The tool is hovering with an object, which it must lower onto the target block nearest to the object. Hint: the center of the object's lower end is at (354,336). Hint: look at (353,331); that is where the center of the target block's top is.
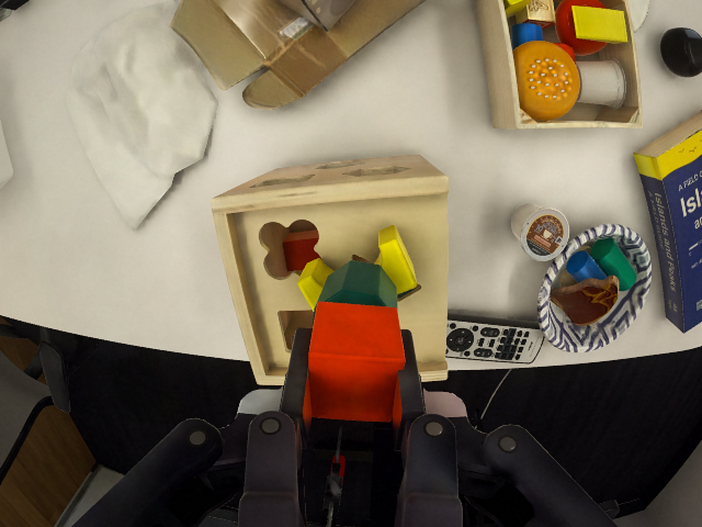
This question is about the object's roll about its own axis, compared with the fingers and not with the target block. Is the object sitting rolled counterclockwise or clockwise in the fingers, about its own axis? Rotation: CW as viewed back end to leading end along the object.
Clockwise

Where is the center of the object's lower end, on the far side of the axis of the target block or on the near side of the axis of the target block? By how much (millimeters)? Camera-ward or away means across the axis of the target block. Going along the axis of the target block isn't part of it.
12.3 mm to the near side

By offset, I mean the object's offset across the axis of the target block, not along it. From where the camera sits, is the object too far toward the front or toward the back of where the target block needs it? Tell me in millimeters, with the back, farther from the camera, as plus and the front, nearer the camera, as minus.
-12.3 mm

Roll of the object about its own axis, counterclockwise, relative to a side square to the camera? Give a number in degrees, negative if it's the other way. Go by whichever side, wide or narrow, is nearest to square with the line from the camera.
-4

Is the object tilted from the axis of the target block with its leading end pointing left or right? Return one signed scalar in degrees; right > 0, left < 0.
-4

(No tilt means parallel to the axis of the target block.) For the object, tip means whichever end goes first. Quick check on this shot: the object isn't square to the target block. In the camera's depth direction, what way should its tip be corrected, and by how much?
Away from the camera, 4°

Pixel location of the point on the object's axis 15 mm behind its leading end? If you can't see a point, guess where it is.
(353,363)

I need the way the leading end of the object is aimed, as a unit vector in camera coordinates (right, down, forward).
[0.02, -0.45, 0.89]

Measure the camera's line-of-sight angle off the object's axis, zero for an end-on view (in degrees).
38

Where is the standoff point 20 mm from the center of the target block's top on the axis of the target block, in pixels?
(349,357)

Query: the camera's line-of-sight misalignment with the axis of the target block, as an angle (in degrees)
33

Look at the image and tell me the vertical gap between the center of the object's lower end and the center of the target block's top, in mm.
22.7

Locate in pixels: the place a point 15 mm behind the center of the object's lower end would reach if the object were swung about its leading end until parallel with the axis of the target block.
(350,360)

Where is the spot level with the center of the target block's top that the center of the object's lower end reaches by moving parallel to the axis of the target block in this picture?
(357,307)
